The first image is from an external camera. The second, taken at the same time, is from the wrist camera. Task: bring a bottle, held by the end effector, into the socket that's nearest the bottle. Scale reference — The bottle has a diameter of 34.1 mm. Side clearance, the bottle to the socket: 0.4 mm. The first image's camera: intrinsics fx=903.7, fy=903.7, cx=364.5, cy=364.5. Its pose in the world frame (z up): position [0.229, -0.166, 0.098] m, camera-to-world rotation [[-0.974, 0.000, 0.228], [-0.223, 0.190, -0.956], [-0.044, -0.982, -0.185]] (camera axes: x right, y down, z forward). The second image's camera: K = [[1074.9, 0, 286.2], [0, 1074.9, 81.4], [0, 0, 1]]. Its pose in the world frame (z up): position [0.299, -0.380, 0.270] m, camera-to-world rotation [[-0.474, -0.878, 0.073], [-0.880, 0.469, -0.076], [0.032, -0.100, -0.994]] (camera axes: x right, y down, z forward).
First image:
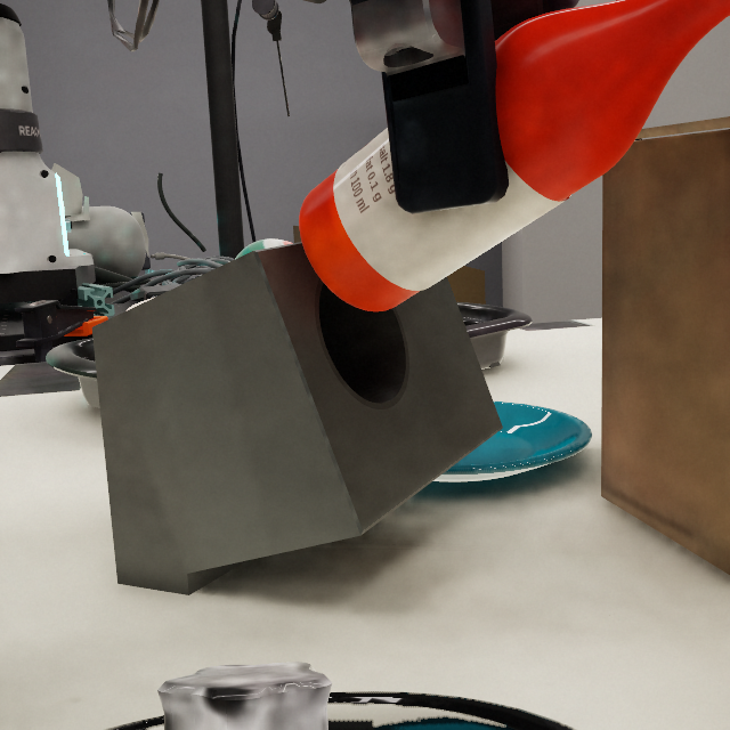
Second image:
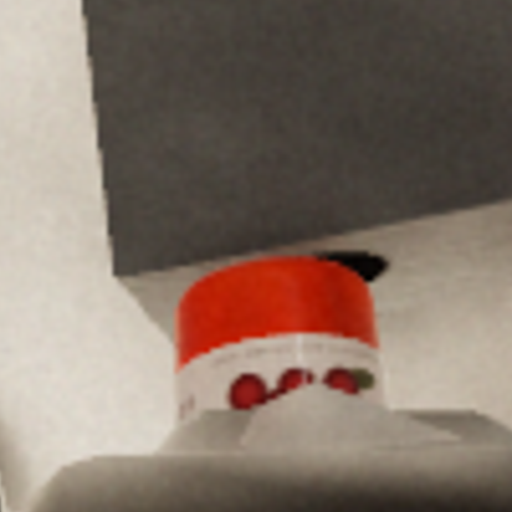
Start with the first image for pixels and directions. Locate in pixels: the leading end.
[346, 255]

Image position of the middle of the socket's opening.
[364, 334]

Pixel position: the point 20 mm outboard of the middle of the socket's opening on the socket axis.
[432, 309]

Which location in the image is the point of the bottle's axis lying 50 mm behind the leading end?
[511, 136]

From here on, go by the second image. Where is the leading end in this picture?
[272, 292]

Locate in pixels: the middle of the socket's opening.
[297, 282]

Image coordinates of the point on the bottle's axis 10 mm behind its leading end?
[277, 348]

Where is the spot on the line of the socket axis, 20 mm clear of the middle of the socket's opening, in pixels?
[317, 389]

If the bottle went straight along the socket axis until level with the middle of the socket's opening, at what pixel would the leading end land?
[266, 260]

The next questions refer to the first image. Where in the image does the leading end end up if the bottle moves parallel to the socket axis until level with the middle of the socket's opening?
[328, 263]

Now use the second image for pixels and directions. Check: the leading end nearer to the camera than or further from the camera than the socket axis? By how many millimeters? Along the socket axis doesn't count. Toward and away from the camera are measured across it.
Nearer, 19.1 mm

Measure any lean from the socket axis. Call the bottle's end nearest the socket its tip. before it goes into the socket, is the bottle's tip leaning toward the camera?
no

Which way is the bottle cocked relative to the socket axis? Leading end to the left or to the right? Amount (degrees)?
Right, 4.2 deg

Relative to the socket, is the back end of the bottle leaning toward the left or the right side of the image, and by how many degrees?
Toward the left side, 4.2 degrees

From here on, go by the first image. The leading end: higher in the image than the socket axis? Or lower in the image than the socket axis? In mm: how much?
Higher, 19.4 mm

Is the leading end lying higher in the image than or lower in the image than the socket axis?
Higher
